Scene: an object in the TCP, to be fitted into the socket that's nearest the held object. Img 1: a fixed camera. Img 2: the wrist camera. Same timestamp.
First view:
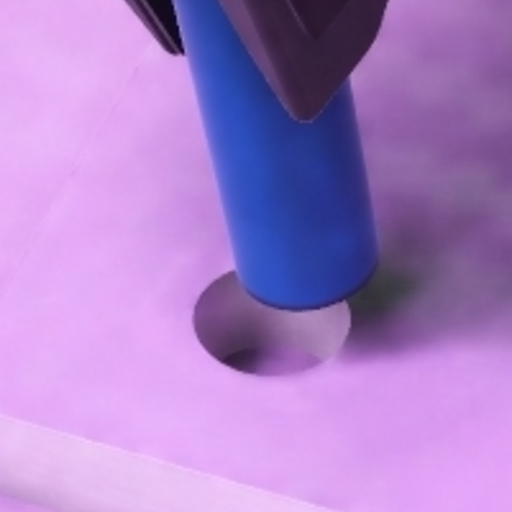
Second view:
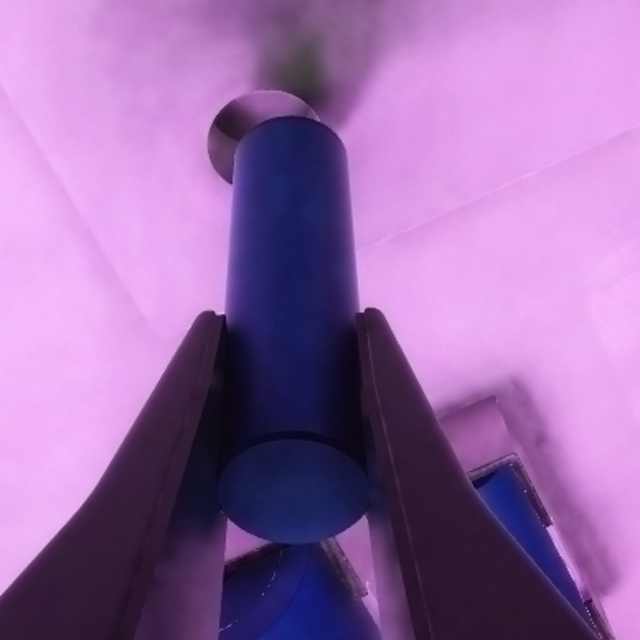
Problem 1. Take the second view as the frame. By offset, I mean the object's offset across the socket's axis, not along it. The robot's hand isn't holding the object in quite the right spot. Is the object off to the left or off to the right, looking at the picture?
It's off to the right.

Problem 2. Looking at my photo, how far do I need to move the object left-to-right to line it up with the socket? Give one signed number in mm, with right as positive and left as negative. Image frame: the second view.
-3.3 mm

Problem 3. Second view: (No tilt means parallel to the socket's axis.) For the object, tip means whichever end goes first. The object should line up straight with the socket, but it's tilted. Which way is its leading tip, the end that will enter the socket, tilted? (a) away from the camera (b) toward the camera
b

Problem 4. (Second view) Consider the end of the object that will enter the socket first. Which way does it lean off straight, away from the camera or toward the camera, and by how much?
Toward the camera, 6.4°

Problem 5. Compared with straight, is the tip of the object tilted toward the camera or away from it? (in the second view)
The tip is tilted 6.4° toward the camera.

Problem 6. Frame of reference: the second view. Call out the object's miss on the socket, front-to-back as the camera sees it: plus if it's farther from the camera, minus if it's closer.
-2.3 mm

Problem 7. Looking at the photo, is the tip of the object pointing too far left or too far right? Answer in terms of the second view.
It's pointing too far right.

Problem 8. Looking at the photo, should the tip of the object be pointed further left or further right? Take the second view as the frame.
It should be pointed further left.

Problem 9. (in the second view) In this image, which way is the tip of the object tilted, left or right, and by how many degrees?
Right, 6.1 degrees
